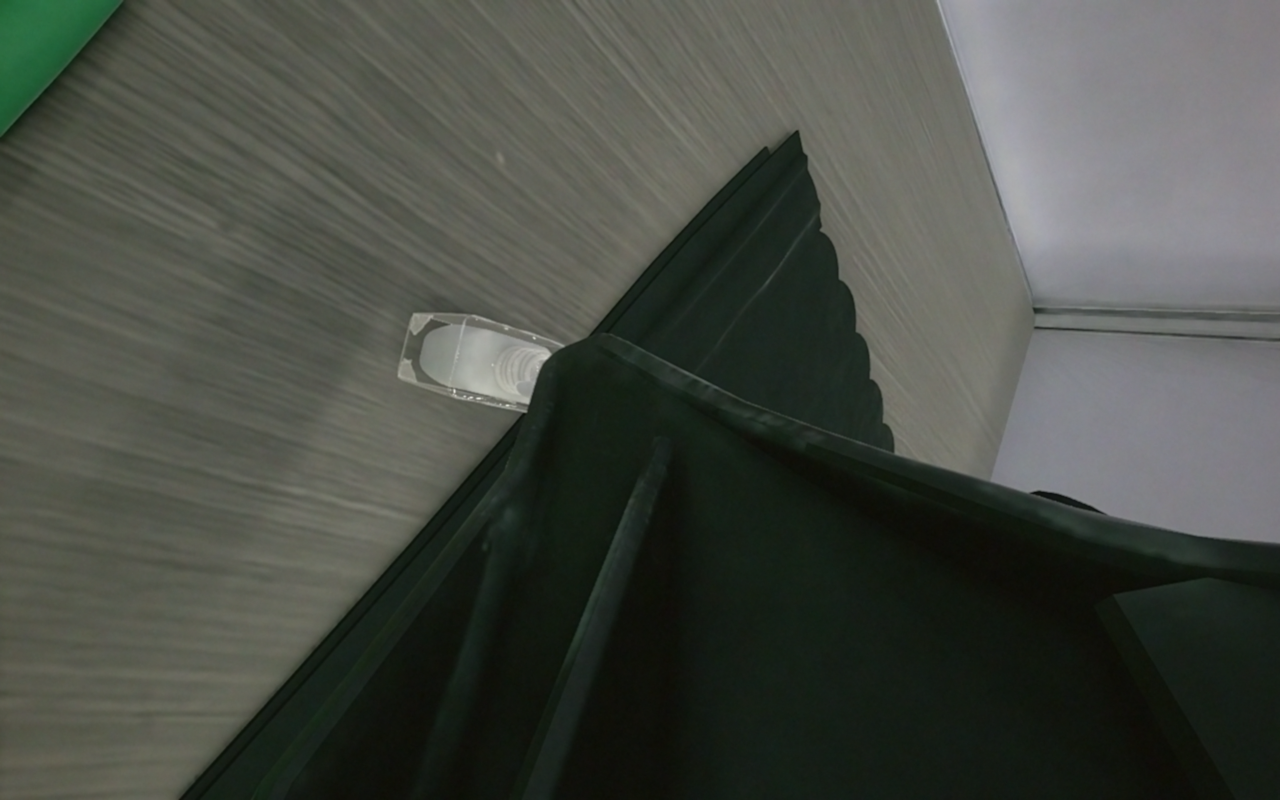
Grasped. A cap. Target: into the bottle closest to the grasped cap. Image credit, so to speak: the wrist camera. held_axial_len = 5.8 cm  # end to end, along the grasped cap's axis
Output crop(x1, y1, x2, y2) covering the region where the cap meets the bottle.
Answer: crop(430, 310, 580, 460)
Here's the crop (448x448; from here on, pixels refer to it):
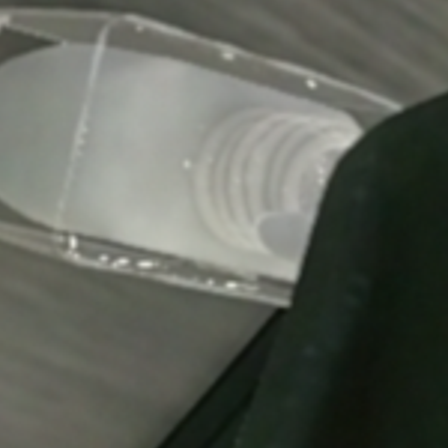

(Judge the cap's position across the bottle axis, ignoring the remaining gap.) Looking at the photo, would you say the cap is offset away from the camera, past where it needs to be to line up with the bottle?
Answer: No

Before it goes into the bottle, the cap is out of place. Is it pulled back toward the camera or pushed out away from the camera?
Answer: Pulled back

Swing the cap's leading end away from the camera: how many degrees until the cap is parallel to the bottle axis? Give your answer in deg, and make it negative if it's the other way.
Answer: -2
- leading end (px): [267, 225]
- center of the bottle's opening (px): [339, 194]
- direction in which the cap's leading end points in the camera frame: [-0.65, -0.23, 0.72]
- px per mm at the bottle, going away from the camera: 10.4
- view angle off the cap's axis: 32°
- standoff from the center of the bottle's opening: 0.6 mm
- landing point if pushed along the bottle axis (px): [263, 224]
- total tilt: 6°
